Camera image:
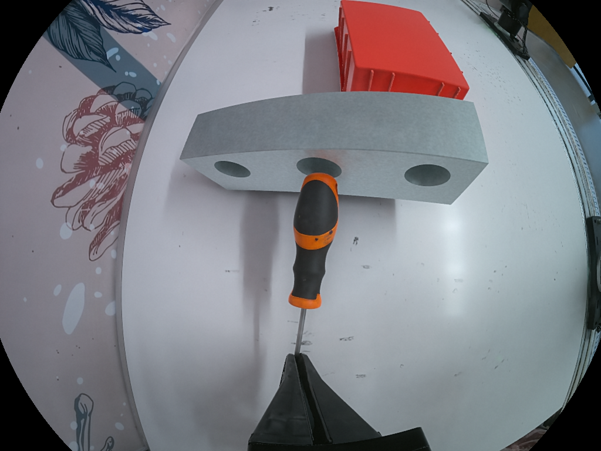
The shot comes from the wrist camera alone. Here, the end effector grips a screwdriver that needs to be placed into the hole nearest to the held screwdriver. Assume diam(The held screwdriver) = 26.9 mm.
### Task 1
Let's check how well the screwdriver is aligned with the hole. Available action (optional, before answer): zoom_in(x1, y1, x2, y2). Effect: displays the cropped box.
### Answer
zoom_in(170, 80, 420, 330)
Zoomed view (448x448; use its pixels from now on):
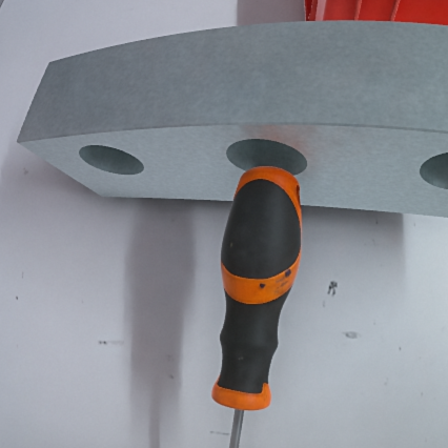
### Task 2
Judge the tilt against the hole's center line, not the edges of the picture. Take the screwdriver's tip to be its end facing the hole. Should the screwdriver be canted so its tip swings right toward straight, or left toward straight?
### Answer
Right
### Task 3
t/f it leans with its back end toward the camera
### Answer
false
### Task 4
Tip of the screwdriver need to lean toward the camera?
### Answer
No
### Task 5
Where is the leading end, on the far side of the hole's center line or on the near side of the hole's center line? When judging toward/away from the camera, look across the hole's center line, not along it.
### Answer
Far side
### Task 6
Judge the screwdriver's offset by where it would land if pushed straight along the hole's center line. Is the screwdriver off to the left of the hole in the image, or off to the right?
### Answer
It's off to the right.
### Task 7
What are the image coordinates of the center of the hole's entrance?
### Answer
(266, 159)
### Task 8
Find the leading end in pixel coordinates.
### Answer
(271, 169)
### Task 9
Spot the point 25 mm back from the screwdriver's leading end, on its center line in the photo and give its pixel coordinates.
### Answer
(262, 240)
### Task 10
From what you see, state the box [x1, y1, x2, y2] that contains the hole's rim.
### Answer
[226, 138, 307, 176]
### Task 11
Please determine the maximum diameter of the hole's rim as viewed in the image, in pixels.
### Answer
82
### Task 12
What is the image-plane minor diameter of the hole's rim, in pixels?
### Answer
36
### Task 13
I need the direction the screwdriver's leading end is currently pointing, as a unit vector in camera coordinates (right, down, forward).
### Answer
[0.14, -0.99, 0.05]
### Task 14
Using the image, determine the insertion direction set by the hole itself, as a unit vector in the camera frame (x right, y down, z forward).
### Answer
[0.17, -0.97, 0.19]
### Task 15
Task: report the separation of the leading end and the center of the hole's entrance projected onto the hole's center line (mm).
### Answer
1.6
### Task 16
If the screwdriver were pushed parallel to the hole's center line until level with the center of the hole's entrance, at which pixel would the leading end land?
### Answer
(272, 164)
